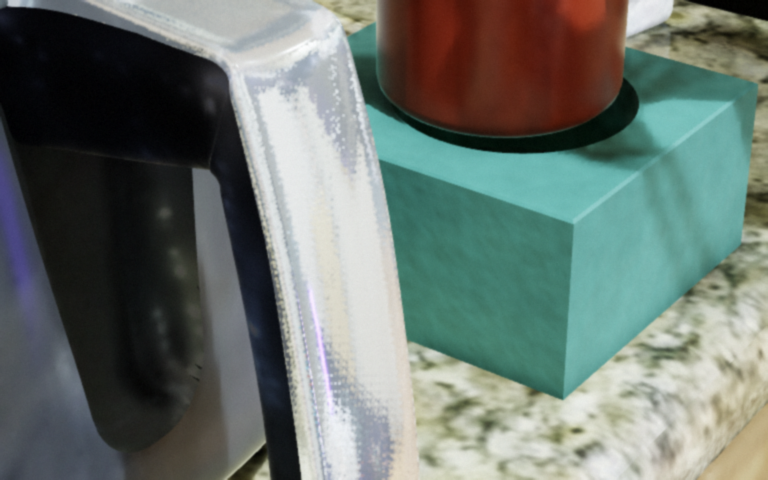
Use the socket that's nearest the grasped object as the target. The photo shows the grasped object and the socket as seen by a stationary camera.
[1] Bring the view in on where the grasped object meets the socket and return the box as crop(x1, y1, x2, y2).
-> crop(318, 0, 768, 450)
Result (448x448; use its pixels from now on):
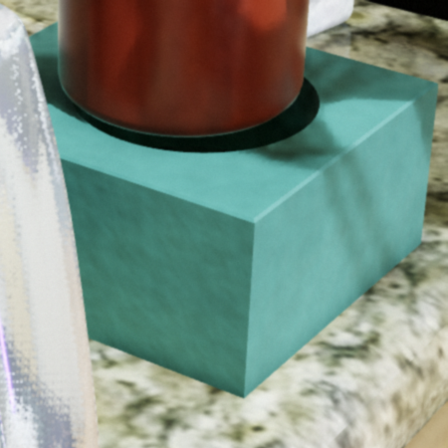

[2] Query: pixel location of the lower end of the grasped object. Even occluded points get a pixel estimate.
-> (179, 85)

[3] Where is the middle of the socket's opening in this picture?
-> (195, 96)

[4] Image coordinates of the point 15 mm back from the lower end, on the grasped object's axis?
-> (181, 39)

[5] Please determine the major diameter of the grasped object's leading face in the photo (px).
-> 232 px

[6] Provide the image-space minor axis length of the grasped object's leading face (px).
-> 104 px

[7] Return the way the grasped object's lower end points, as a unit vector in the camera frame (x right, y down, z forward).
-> [-0.01, 0.86, 0.52]

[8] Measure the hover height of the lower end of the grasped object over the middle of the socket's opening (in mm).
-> 1 mm

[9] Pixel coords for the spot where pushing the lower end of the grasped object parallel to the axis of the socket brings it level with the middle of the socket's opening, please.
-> (179, 90)

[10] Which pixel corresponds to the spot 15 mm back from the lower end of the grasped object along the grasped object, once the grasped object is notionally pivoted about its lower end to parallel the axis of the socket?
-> (181, 38)

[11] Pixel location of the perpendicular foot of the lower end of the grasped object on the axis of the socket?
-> (195, 92)

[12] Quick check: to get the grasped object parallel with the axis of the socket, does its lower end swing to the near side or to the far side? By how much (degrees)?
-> near side, 2°

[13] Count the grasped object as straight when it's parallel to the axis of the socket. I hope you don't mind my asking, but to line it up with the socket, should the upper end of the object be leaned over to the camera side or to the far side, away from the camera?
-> Far side

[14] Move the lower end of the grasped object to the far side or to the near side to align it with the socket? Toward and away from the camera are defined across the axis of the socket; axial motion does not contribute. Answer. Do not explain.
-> near side
